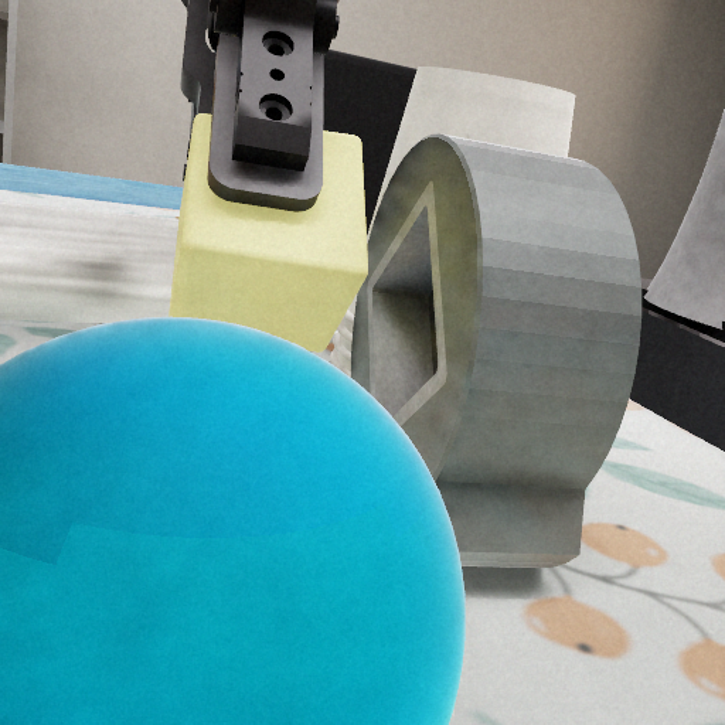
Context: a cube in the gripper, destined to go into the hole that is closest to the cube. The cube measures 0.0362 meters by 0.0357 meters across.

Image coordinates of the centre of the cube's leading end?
(343, 249)
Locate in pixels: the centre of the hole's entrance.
(400, 323)
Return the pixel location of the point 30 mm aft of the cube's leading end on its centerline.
(208, 231)
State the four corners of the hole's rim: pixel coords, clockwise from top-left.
(427, 202), (438, 370), (376, 433), (371, 289)
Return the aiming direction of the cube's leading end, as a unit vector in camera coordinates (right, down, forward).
[0.96, 0.09, 0.28]
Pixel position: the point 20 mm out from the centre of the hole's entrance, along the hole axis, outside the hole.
(312, 314)
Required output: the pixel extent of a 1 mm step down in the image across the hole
4.5
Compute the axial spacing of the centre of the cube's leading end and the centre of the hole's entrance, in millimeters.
13.0 mm
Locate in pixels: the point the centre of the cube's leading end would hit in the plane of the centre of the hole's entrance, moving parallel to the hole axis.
(397, 256)
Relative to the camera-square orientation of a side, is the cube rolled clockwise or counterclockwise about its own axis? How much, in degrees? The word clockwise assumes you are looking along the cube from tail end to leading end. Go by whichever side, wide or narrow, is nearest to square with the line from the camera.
Counterclockwise, 35 deg
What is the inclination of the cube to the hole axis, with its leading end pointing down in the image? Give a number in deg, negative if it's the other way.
0
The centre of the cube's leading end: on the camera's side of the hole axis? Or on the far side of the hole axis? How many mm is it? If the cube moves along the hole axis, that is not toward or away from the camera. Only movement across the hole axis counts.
Far side, 8.2 mm
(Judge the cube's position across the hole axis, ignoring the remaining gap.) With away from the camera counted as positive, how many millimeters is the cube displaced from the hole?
8.2 mm
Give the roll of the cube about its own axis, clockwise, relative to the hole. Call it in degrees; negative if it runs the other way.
-2
